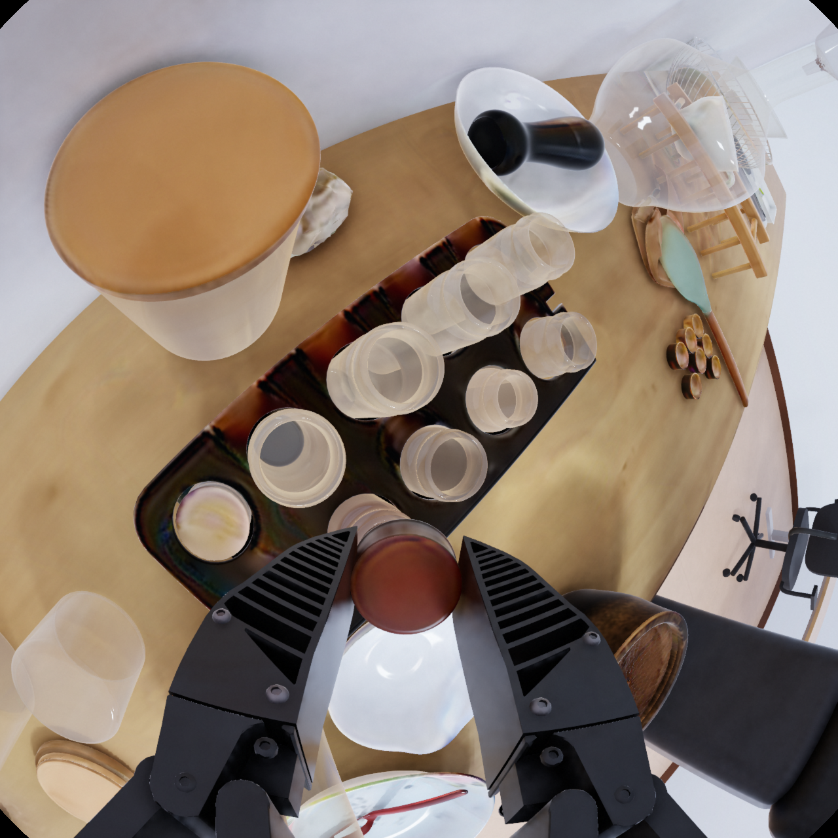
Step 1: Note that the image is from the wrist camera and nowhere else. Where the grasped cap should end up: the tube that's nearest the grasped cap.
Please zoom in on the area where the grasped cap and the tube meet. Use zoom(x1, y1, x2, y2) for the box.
zoom(320, 480, 510, 670)
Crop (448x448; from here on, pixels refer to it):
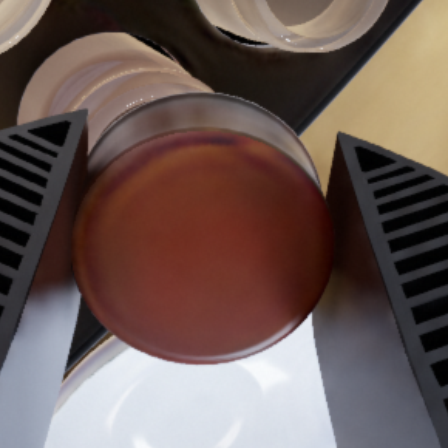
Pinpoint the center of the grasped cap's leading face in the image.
[199, 208]
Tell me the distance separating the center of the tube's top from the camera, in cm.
13.0 cm
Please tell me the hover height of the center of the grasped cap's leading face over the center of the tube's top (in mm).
12.8 mm
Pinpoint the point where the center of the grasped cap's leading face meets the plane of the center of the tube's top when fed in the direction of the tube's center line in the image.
[165, 177]
